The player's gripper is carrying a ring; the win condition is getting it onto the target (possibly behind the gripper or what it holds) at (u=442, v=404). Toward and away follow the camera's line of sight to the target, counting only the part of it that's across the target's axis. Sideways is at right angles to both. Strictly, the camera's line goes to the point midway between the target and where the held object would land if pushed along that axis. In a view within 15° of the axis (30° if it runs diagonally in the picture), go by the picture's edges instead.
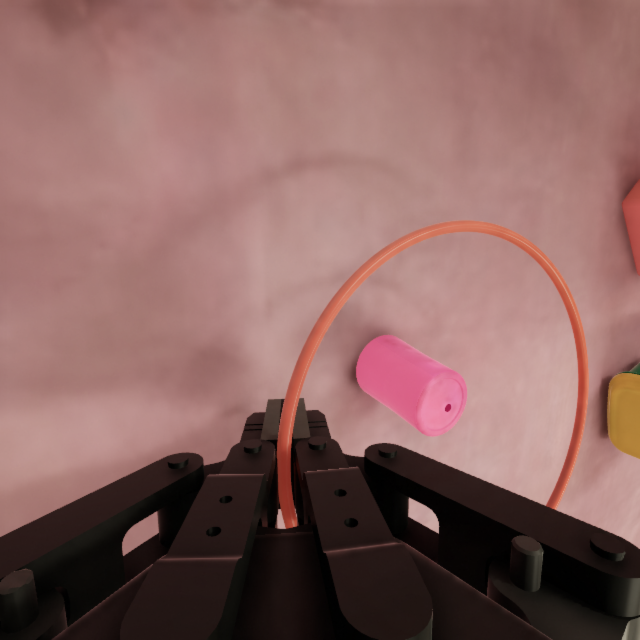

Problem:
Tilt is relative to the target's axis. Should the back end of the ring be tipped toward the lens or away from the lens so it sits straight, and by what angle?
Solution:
Away from the lens, 5°
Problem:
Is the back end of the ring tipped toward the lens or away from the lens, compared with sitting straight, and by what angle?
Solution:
Toward the lens, 5°
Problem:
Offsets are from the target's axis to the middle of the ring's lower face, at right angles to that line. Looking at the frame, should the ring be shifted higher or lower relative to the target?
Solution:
Higher
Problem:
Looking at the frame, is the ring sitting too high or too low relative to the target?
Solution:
Too low
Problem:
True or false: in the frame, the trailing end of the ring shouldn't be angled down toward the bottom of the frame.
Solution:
False
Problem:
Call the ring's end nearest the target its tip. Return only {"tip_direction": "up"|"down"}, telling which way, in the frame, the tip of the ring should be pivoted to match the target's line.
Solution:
{"tip_direction": "up"}
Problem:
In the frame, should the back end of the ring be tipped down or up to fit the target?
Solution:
down
